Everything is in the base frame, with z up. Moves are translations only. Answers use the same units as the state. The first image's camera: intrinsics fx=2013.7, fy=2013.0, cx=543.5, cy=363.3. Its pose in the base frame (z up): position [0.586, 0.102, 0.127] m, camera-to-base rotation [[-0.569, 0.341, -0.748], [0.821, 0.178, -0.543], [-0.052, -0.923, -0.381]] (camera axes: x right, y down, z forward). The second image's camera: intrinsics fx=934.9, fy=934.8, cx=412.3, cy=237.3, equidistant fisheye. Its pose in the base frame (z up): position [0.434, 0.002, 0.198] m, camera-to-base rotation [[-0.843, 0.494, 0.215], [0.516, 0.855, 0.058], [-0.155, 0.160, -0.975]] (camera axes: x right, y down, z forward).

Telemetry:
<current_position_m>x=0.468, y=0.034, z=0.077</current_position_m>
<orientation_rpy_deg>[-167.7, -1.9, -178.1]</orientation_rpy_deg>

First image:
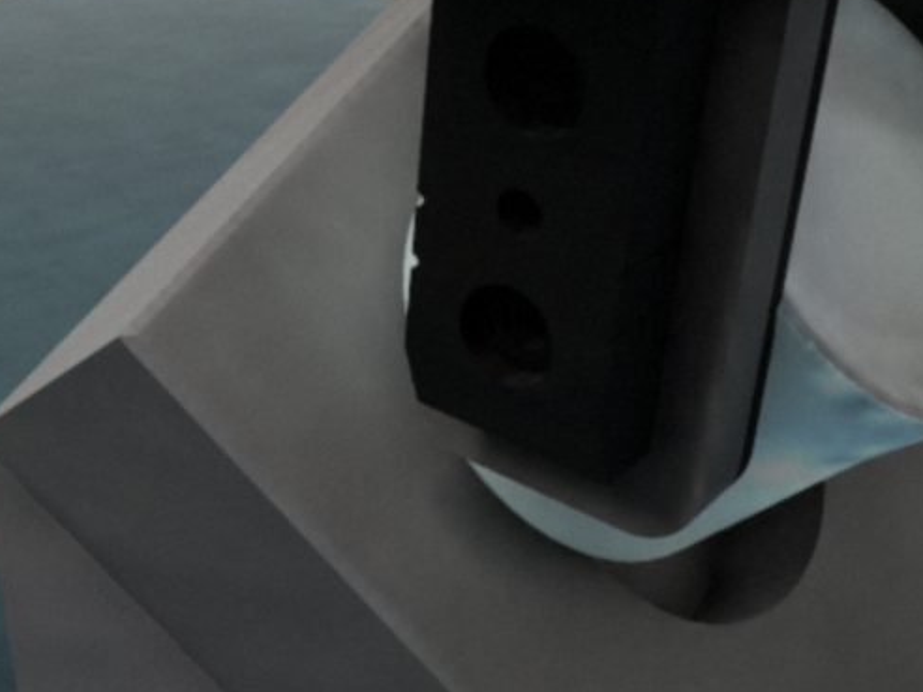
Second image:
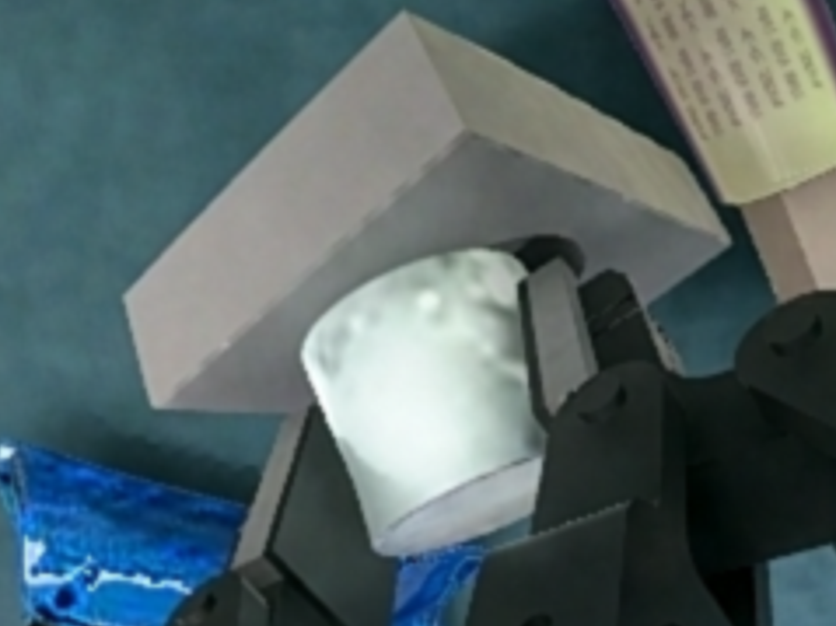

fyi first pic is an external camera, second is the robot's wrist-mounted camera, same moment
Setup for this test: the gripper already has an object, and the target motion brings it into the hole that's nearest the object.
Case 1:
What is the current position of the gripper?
x=0.468, y=0.034, z=0.077
